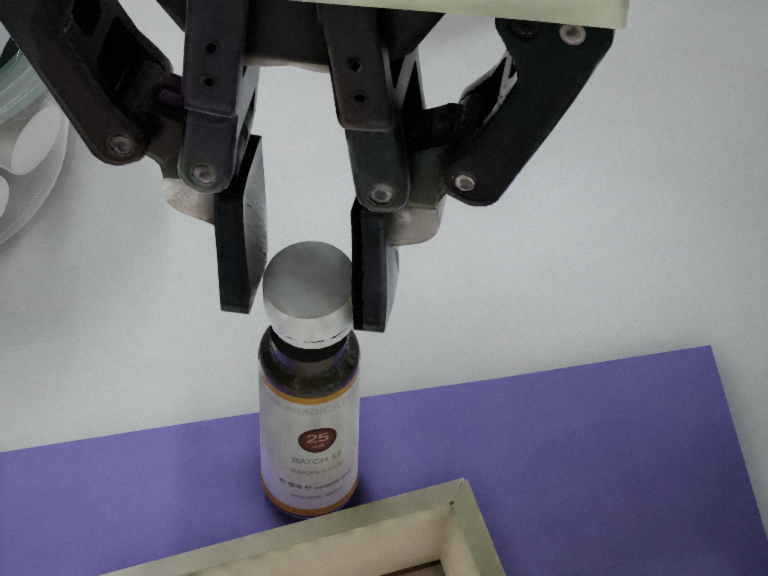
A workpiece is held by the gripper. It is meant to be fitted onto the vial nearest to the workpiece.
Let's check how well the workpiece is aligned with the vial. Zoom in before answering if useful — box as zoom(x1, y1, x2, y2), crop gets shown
zoom(210, 230, 390, 410)
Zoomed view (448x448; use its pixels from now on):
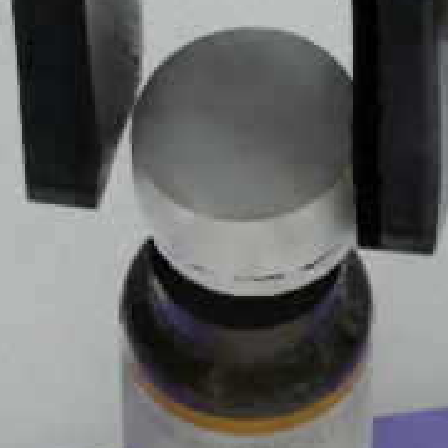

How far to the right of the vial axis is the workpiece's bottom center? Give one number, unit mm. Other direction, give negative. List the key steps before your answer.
Bottom at [257, 201], vial at [247, 247]
Gap along the axis ≈ 10.9 mm
Pushed straight on, it lands at [257, 266]
Its miss has a component of 10.0 px to the right
Scale that way ≈ 10.73 px/mm
Offset = 10.0 / 10.73 = 0.9 mm
Final answer: 0.9

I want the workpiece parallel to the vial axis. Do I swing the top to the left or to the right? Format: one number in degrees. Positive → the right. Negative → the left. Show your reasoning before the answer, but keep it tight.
Bottom at [257, 201]
10 mm back along its center line: [249, 143]
If it were straight, that would be at [257, 140]
The difference has a component of 7.6 px to the left
At about 11.03 px/mm, that's 7.6 / 11.03 = 0.7 mm
Its top leans asin(0.7 / 10) = 4° that way, so its bottom points to the right
Final answer: 4

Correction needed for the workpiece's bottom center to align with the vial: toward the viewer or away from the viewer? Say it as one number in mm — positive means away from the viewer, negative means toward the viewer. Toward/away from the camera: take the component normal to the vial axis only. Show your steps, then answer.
Bottom at [257, 201], vial at [247, 247]
Gap along the axis ≈ 10.9 mm
Pushed straight on, it lands at [257, 266]
Its miss has a component of 19.1 px toward the viewer
Scale that way ≈ 8.97 px/mm
Offset = 19.1 / 8.97 = 2.1 mm
Final answer: 2.1

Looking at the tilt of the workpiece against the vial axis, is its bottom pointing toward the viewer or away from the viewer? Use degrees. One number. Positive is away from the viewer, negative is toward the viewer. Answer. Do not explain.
2
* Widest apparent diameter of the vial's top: 197 px
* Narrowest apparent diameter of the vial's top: 161 px
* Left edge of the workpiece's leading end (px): [144, 205]
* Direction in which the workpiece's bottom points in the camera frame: [0.05, 0.54, 0.84]
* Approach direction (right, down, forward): [-0.02, 0.56, 0.83]
